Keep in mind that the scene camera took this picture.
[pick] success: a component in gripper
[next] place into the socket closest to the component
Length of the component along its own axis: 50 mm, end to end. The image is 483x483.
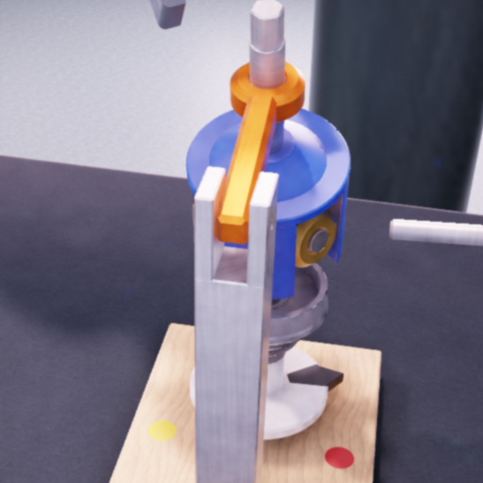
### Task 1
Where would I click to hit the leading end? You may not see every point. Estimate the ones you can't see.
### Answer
(389, 228)

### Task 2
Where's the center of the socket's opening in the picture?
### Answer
(272, 217)

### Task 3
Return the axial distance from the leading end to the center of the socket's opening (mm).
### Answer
35.1 mm

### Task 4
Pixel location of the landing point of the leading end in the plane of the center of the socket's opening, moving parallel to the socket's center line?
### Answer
(272, 215)

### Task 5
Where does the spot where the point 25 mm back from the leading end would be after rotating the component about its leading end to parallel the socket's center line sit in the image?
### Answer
(476, 238)

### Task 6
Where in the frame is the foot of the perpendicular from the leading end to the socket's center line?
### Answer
(389, 231)

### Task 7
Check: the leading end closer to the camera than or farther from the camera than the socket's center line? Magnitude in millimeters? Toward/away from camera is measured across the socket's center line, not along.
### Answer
Unclear from this view: probably between 6.0 mm closer and 7.0 mm farther. A closer look or another angle would help.

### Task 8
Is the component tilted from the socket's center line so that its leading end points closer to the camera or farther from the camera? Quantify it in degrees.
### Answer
farther, 2 degrees

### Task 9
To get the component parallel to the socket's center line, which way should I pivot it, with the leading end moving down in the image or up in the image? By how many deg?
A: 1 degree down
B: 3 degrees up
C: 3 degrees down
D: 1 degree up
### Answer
B

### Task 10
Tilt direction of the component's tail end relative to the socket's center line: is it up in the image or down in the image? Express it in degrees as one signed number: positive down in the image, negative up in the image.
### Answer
-3

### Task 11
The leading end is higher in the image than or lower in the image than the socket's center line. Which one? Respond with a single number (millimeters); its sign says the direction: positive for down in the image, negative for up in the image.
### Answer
-0.7
